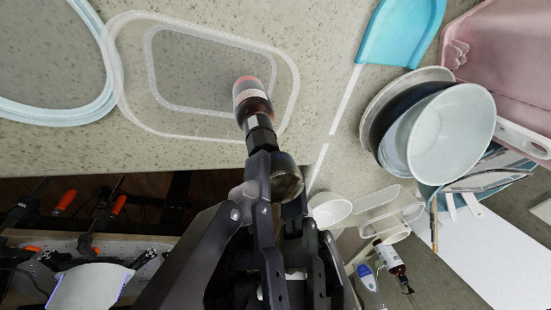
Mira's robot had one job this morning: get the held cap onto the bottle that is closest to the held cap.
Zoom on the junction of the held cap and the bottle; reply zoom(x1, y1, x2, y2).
zoom(210, 120, 310, 220)
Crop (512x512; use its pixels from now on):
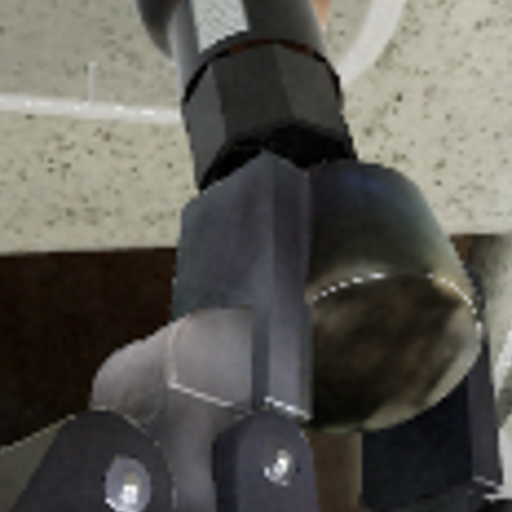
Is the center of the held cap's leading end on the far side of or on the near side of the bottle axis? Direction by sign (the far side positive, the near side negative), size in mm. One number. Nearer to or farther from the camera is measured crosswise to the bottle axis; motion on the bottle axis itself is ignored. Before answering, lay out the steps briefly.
Leading end at [330, 244], bottle at [283, 185]
Gap along the axis ≈ 11.9 mm
Pushed straight on, it lands at [315, 195]
Its miss has a component of 18.3 px to the far side
Scale that way ≈ 4.43 px/mm
Offset = 18.3 / 4.43 = 4.1 mm
Final answer: 4.1
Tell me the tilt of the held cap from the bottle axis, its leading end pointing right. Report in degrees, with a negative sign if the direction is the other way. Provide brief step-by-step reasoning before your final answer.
Leading end at [330, 244]
20 mm back along its center line: [366, 335]
If it were straight, that would be at [359, 341]
The difference has a component of 8.6 px right
At about 7.03 px/mm, that's 8.6 / 7.03 = 1.2 mm
Its rear end leans asin(1.2 / 20) = 3° that way, so its leading end points left
Final answer: -3
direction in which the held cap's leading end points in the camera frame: [-0.26, -0.59, 0.76]
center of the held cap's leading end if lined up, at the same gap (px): [296, 234]
